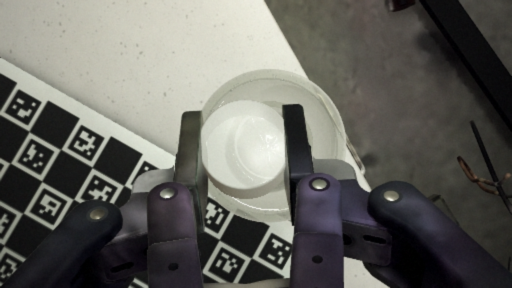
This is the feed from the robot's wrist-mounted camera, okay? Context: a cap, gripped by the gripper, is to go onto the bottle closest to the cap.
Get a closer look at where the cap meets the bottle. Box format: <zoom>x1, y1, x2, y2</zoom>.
<zoom>130, 20, 380, 270</zoom>
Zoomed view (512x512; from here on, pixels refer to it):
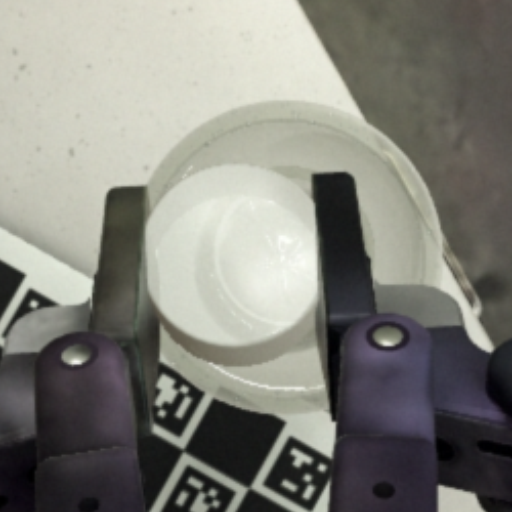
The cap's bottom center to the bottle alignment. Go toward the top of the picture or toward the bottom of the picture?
Up
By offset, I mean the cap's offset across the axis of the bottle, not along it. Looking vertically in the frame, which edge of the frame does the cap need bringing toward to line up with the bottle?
The top edge
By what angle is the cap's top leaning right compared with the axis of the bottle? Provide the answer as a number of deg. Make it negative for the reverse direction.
0
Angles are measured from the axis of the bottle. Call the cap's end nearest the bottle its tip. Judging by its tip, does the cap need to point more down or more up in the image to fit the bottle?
up
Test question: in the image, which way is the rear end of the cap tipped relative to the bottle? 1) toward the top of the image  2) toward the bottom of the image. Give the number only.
1
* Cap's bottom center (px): (238, 279)
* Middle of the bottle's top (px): (287, 253)
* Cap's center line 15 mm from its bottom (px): (235, 256)
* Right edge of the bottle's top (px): (376, 253)
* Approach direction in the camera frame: [0.02, 0.02, 1.00]
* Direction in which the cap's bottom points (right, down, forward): [0.02, 0.26, 0.97]
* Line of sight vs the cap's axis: 14°
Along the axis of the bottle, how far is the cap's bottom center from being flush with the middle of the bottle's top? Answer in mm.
Hard to tell when looking along the axis: about 13 to 37 mm. A side view would settle it.
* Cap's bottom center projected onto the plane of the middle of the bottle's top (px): (242, 279)
